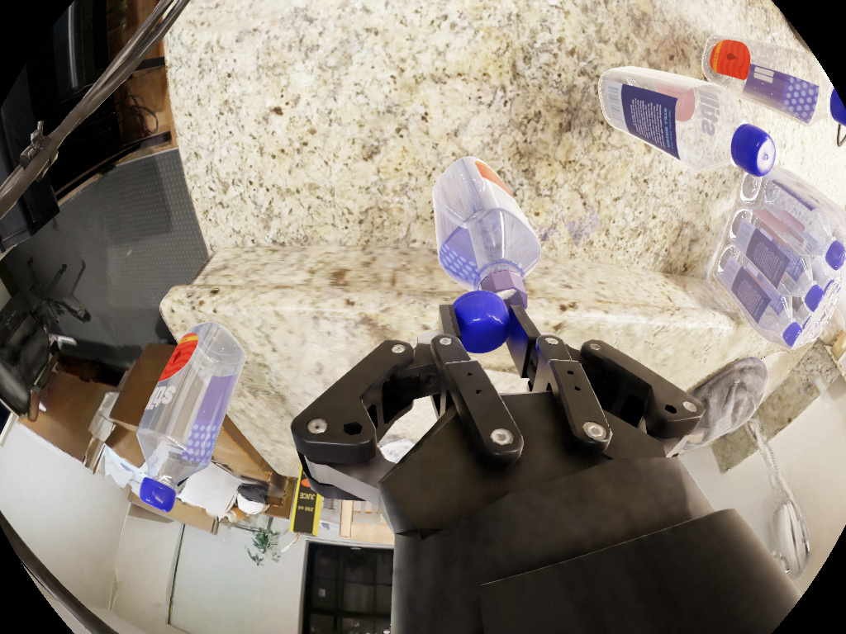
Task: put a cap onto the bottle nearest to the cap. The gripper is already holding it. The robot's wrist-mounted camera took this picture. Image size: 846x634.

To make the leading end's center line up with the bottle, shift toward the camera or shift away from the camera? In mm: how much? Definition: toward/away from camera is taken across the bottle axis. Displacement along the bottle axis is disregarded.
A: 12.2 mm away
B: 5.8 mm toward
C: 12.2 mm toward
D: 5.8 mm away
D
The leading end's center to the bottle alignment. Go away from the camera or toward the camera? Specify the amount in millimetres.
away, 5.8 mm
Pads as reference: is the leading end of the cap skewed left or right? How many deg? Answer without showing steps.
0 degrees
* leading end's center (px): [477, 310]
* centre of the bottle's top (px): [506, 304]
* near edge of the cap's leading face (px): [471, 289]
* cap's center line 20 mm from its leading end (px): [482, 337]
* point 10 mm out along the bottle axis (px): [510, 317]
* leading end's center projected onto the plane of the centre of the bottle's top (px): [476, 304]
